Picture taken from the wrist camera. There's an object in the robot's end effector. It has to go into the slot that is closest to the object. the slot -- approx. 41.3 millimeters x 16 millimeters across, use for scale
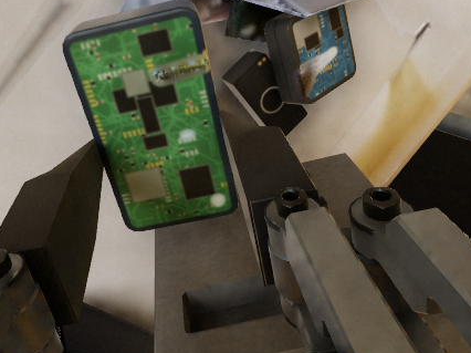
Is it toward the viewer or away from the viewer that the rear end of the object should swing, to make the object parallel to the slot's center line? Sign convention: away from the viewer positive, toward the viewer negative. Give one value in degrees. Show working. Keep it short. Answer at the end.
If it were straight, the object would be seen about 52° from end-on
It's seen about 52° from end-on
Its rear end leans 52 - 52 = 0°
So: 0
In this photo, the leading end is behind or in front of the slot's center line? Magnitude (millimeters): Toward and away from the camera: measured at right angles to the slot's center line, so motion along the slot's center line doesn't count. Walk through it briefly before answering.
Leading end at (183, 211), slot at (245, 298)
Gap along the axis ≈ 21.1 mm
Pushed straight in, it lands at (196, 255)
Its miss has a component of 54.2 px away from the viewer
Scale that way ≈ 2.27 px/mm
Offset = 54.2 / 2.27 = 23.9 mm
So: Behind, 23.9 mm
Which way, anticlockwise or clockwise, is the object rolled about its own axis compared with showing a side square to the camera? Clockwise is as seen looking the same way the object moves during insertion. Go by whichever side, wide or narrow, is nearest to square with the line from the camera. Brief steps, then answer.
Across its leading end, its midline runs from (134, 221) to (234, 201)
Square to the camera, that would run from (133, 226) to (232, 196)
So it's rolled about 9° clockwise
So: Clockwise
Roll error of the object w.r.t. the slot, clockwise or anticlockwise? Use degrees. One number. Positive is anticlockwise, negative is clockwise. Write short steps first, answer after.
Across its leading end, its midline runs from (134, 221) to (234, 201)
Matched to the slot, that would run from (133, 222) to (233, 200)
So it's rolled about 2° clockwise
So: -2
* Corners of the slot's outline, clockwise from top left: (181, 292), (300, 266), (317, 306), (184, 334)
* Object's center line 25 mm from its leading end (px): (166, 152)
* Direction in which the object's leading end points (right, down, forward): [0.23, 0.89, 0.39]
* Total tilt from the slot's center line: 0 degrees
